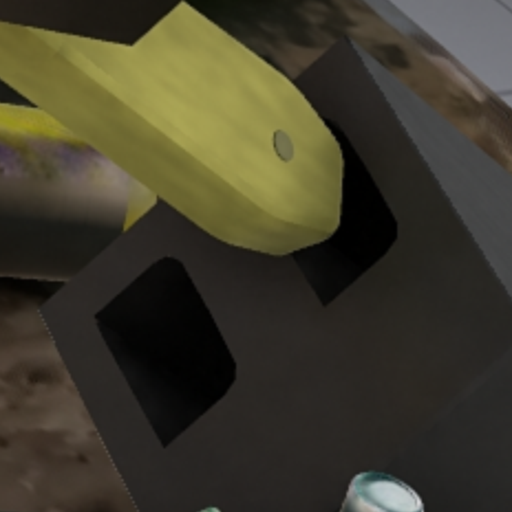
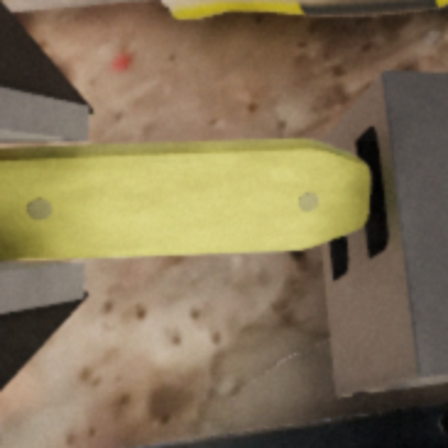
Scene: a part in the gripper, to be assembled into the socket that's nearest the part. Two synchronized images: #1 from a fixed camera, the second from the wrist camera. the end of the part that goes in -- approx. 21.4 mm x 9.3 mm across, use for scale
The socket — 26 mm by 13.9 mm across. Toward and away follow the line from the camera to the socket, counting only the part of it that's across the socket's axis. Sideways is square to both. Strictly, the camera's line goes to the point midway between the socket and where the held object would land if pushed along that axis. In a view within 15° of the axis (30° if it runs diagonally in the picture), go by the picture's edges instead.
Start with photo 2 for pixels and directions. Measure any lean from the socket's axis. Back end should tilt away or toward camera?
toward
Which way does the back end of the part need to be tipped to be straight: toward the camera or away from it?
The back end needs to be tipped toward the camera.
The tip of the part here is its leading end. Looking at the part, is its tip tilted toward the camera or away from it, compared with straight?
toward
